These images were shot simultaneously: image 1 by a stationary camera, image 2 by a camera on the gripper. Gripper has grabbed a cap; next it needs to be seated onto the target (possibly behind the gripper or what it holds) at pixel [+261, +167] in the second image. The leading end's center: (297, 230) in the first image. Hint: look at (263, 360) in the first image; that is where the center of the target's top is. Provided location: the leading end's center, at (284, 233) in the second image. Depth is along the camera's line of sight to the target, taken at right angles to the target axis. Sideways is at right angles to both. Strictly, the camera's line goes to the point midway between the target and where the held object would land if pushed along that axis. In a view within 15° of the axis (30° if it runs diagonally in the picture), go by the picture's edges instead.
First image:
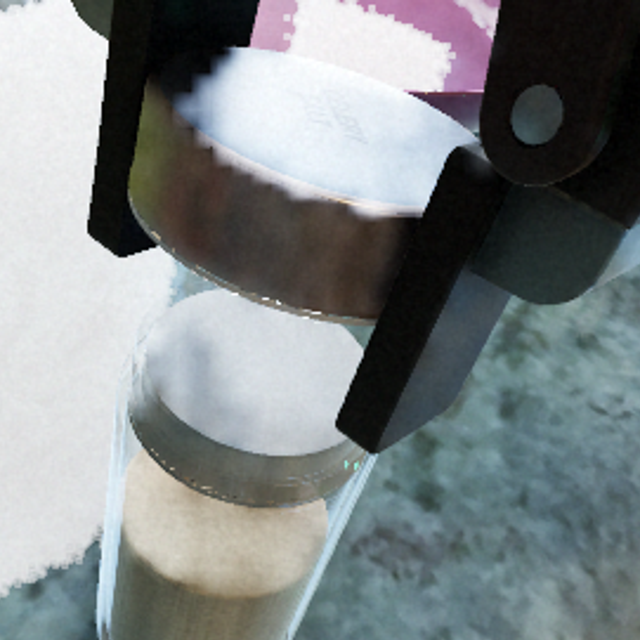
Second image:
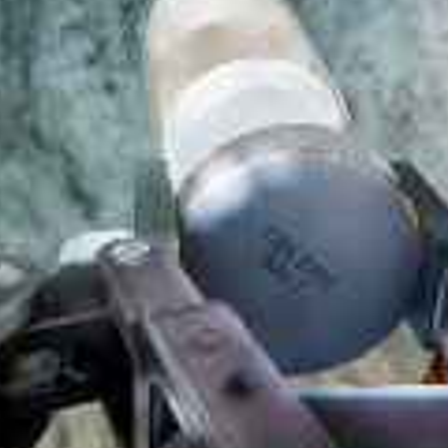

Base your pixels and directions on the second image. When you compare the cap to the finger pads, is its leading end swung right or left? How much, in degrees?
right, 1°
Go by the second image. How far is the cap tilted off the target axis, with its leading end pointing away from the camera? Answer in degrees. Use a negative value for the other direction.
10
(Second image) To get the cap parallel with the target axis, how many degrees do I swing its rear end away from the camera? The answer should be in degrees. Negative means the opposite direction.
10
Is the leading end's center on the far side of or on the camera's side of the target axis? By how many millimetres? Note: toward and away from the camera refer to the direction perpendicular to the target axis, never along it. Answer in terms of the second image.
0 mm
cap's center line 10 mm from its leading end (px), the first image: (321, 156)
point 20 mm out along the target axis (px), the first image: (293, 251)
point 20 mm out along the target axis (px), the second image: (280, 221)
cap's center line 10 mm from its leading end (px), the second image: (293, 258)
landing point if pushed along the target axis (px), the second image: (261, 168)
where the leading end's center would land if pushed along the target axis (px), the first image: (262, 361)
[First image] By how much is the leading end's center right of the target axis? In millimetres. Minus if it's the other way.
0
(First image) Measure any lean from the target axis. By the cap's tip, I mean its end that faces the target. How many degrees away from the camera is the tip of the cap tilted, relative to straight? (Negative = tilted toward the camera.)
-10°
